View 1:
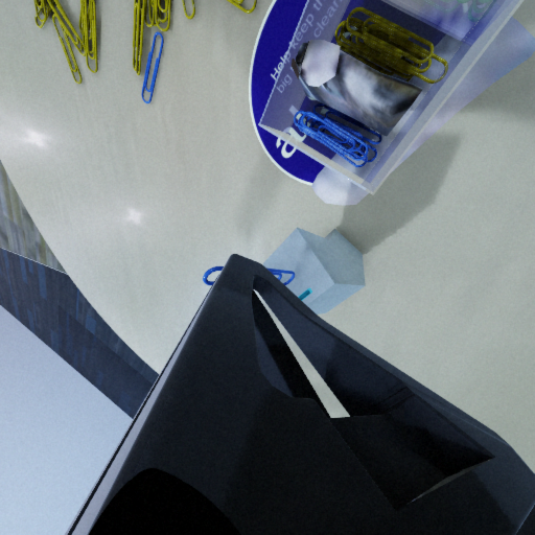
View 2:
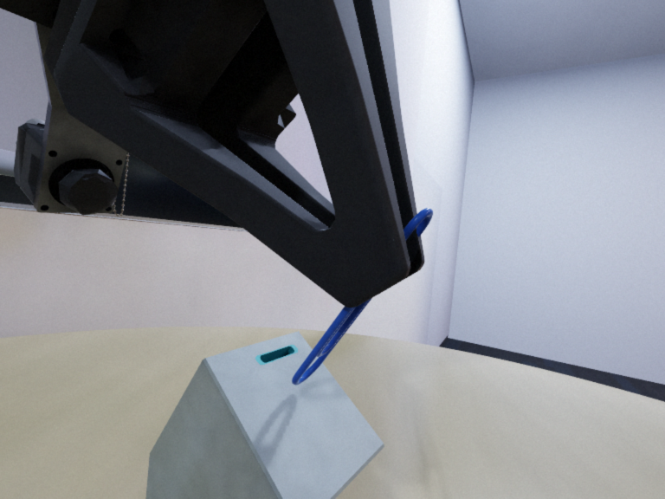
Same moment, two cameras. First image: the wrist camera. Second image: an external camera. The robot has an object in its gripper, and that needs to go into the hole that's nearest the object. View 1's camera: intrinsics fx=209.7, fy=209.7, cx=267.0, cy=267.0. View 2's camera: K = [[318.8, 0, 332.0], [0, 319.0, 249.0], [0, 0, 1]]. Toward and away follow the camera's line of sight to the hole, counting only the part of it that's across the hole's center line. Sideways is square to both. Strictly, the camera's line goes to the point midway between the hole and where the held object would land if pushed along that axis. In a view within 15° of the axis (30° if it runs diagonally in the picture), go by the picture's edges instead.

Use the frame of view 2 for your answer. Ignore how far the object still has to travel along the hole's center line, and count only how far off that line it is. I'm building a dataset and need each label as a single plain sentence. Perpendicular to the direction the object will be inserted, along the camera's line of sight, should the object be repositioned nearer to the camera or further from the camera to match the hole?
It should be repositioned further from the camera.
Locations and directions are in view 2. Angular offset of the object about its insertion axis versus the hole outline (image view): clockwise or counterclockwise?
counterclockwise
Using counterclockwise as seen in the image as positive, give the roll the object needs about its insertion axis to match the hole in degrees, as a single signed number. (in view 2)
-7
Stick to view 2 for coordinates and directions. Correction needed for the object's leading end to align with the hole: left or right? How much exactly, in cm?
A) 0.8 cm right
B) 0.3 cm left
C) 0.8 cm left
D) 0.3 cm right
C
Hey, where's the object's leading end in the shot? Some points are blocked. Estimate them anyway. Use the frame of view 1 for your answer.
[292, 279]
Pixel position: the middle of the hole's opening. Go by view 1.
[301, 297]
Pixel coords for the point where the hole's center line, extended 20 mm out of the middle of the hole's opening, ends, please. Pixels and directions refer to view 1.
[276, 298]
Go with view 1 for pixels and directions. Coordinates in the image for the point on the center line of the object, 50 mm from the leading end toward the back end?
[206, 273]
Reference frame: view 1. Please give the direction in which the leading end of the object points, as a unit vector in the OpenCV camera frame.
[0.68, 0.08, 0.73]
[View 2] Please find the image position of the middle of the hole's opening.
[278, 354]
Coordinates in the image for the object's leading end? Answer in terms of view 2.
[299, 381]
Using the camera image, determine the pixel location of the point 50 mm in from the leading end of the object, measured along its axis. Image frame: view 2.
[428, 210]
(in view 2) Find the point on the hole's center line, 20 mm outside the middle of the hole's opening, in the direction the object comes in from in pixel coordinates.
[315, 299]
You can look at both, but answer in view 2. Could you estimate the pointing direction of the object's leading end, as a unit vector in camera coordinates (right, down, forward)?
[-0.51, 0.78, 0.36]
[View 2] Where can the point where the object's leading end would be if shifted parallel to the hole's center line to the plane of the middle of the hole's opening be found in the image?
[294, 387]
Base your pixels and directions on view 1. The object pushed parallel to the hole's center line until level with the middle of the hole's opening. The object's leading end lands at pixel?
[295, 279]
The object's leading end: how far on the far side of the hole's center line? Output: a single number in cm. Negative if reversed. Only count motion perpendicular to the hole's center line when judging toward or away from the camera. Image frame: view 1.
0.4
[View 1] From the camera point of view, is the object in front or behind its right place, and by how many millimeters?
Behind, 4 mm
